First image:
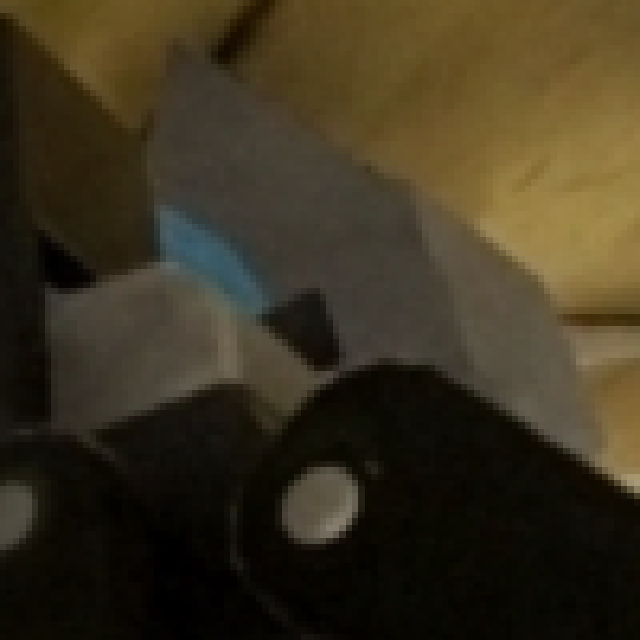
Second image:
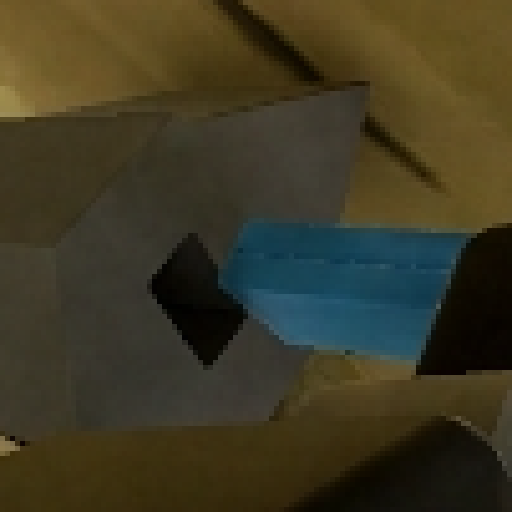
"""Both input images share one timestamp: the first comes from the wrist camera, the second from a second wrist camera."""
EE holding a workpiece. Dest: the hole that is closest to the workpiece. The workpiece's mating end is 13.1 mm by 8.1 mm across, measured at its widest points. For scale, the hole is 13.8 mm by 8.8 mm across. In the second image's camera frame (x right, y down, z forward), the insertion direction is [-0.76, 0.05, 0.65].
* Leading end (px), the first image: (198, 318)
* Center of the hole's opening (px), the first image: (270, 353)
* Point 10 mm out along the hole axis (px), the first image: (221, 328)
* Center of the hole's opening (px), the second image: (199, 300)
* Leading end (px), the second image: (265, 281)
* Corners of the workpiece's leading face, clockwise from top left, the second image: (246, 216), (314, 280), (284, 345), (212, 283)
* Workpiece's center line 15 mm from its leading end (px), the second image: (371, 292)
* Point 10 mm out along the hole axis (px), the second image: (262, 307)
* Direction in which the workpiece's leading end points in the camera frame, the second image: [-0.76, 0.04, 0.65]
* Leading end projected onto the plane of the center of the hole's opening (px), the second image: (201, 276)
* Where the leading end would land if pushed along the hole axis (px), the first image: (249, 343)
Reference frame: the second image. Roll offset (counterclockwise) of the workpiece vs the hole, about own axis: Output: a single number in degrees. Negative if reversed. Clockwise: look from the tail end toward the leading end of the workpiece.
14
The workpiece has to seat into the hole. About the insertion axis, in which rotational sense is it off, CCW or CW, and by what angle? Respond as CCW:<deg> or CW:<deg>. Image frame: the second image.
CCW:14
